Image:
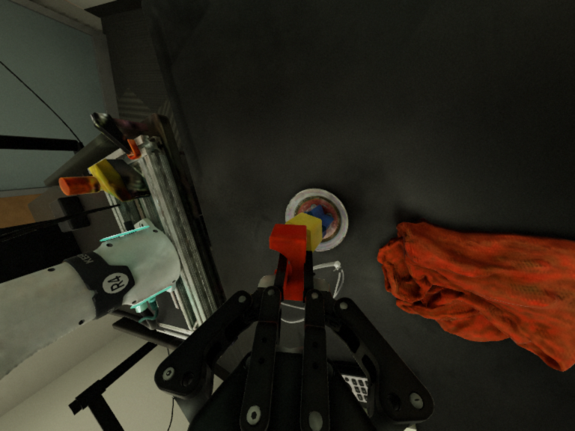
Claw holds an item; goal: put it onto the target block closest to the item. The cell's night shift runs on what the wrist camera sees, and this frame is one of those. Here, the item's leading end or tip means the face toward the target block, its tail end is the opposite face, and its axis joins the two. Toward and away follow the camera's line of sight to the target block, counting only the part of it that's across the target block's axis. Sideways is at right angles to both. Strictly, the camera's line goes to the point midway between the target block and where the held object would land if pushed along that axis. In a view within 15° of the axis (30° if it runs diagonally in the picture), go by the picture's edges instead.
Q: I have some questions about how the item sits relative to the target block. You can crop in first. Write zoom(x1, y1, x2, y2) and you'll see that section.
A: zoom(230, 200, 340, 310)
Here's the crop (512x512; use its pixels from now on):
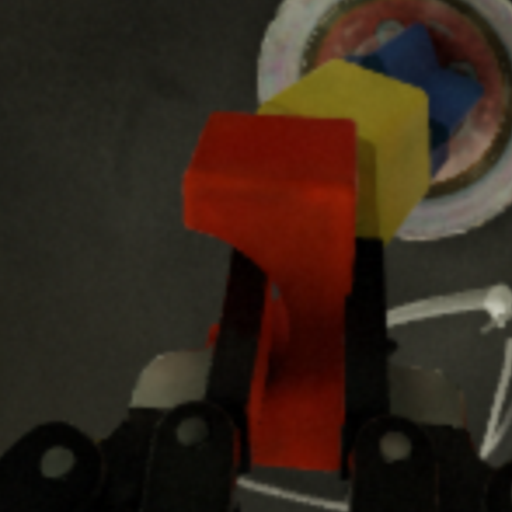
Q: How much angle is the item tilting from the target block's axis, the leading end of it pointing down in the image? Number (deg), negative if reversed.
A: -17
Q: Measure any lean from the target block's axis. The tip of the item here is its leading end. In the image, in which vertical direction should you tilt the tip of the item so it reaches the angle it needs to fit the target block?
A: Down
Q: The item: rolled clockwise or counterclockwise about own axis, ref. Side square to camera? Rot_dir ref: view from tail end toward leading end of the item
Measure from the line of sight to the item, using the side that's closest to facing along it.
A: Counterclockwise
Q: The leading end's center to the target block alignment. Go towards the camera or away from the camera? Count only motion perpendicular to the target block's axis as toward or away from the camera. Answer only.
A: Towards
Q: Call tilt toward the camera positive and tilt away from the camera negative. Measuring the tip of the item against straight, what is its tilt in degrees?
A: -10°
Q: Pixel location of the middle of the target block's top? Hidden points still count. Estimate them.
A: (298, 192)
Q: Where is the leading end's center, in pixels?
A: (279, 246)
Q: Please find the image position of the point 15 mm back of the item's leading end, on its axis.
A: (273, 287)
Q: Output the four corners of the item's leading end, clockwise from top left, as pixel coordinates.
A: (209, 109), (357, 117), (343, 371), (211, 361)
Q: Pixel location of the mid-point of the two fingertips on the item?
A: (307, 271)
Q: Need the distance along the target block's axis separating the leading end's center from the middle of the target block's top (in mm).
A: 8.9
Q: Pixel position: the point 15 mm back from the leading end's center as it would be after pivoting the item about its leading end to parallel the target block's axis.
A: (248, 279)
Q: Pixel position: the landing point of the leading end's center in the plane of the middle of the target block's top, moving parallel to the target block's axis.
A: (296, 229)
